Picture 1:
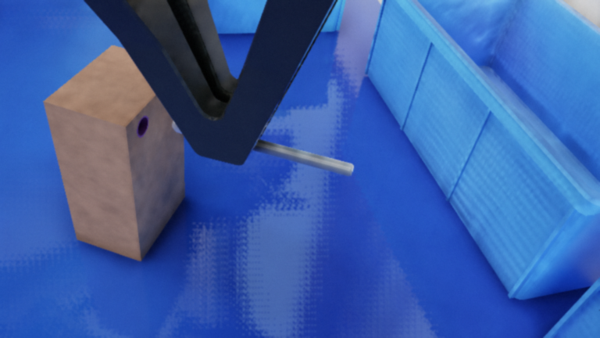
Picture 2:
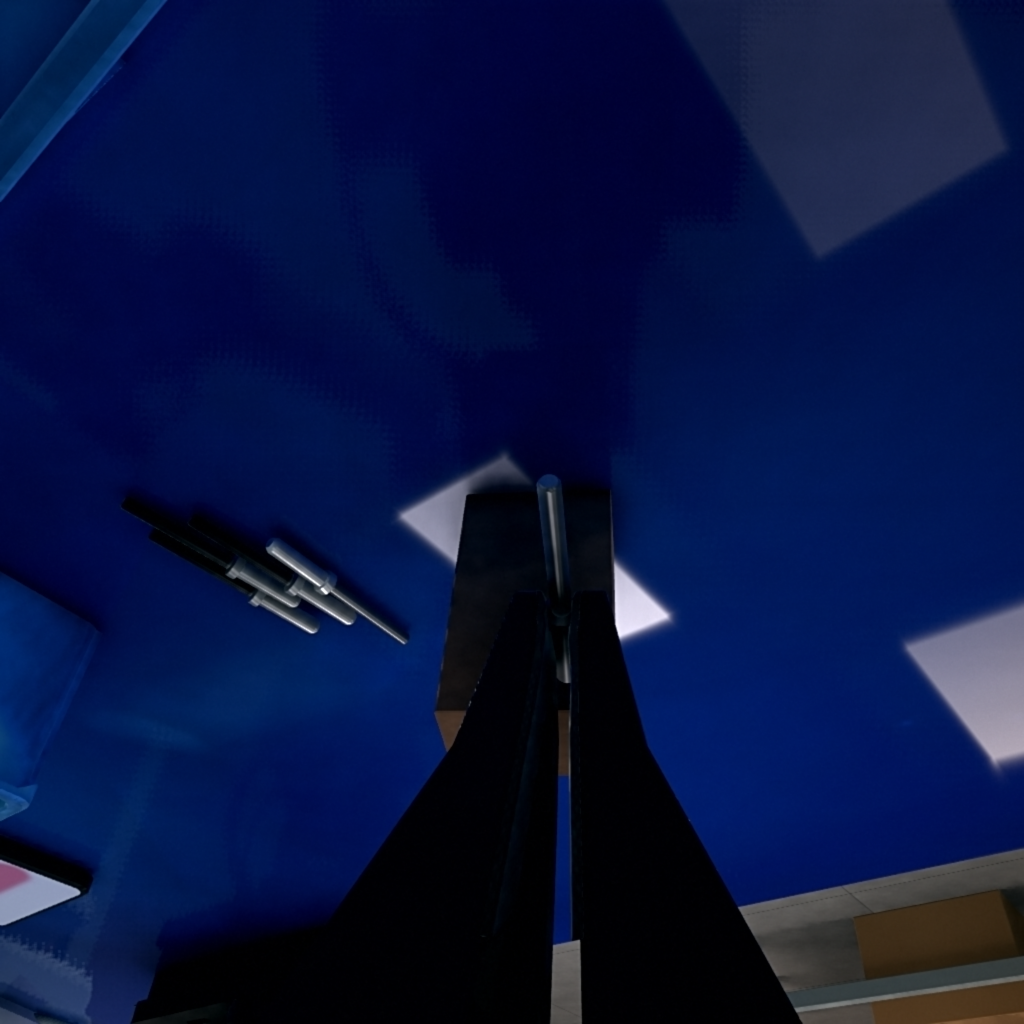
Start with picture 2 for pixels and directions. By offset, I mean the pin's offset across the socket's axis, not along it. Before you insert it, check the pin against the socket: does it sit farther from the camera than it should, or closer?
Closer

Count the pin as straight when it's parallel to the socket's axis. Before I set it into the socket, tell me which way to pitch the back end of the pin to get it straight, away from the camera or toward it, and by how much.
Away from the camera by 4°

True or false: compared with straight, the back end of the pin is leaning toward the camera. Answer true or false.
true
